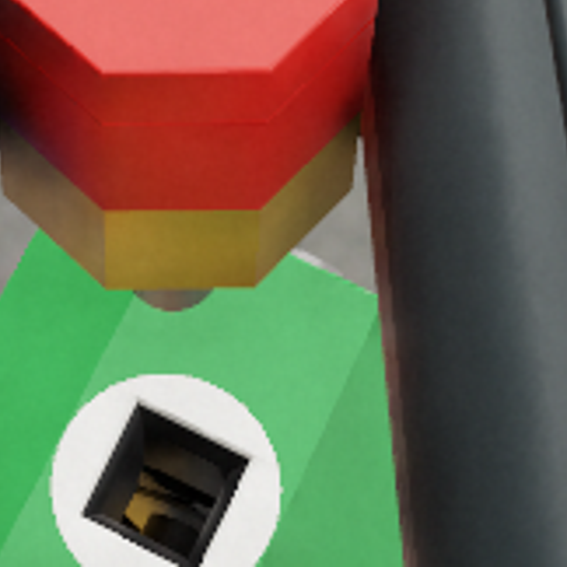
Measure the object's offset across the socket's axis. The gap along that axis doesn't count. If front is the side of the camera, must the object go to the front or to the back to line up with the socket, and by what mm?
To the front, 3.5 mm.
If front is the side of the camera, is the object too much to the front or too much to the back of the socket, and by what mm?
Too much to the back, 3.5 mm.
